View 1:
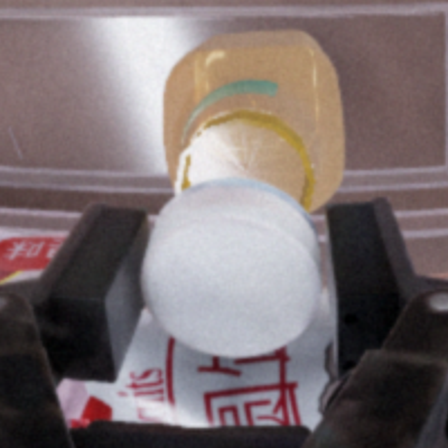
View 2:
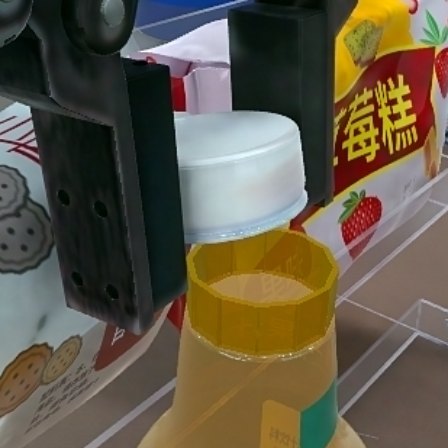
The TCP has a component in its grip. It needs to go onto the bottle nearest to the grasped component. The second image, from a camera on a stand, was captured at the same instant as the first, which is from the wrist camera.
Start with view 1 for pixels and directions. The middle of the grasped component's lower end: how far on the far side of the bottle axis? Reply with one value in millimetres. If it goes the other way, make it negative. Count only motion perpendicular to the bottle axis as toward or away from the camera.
13.9
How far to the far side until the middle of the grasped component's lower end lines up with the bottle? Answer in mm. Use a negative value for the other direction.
-13.9
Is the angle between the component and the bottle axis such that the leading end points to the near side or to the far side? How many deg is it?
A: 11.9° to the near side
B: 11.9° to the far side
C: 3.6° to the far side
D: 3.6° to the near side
A
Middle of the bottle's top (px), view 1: [244, 186]
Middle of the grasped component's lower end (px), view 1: [235, 251]
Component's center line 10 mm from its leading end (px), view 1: [232, 275]
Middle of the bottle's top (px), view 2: [262, 262]
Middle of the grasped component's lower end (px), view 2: [219, 208]
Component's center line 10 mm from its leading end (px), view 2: [213, 165]
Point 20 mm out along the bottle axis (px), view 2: [267, 179]
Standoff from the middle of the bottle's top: 7.5 mm
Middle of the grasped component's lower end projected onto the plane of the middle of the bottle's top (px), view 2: [219, 238]
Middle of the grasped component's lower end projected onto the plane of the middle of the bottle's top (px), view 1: [236, 240]
